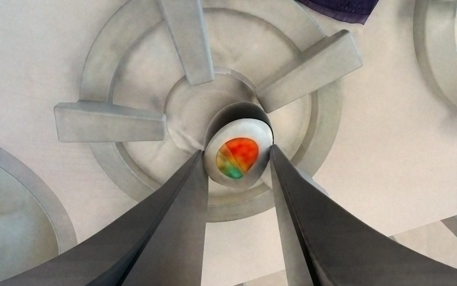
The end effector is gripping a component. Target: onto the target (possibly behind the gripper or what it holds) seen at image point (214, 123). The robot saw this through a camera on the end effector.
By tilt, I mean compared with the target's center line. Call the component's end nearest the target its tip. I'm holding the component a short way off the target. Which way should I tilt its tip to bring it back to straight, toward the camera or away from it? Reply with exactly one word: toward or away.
toward
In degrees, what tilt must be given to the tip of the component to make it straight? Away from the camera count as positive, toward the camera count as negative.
-5°
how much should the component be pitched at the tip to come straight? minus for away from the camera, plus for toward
+5°
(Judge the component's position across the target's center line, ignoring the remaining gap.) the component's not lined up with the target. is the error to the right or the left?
to the right
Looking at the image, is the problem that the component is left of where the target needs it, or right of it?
It's right of it.
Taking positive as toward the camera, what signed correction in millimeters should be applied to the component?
+2 mm
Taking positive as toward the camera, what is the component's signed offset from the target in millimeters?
-2 mm
